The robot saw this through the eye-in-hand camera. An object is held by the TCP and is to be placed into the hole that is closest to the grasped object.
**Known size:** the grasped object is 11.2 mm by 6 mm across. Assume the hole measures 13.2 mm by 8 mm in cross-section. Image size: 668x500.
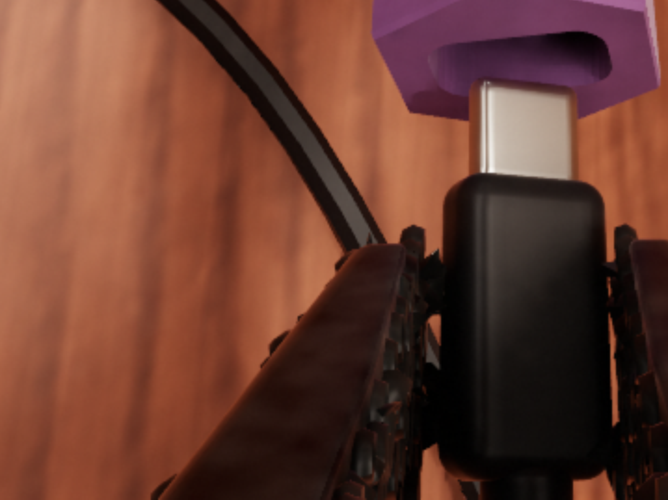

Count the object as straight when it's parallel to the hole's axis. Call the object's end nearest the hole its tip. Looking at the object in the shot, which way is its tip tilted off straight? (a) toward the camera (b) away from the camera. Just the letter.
a
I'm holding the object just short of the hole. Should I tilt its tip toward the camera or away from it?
Away from the camera.
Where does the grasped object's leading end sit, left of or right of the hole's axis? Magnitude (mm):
Right, 0.2 mm
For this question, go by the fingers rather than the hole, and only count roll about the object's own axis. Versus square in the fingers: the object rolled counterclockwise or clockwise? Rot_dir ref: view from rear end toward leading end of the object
Clockwise
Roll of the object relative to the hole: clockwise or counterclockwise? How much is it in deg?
Clockwise, 34°
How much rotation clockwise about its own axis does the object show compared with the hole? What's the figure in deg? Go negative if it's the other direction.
34
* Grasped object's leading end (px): (523, 82)
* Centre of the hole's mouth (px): (520, 64)
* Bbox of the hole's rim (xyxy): [429, 31, 611, 96]
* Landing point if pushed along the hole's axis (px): (523, 64)
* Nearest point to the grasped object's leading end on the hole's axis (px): (521, 82)
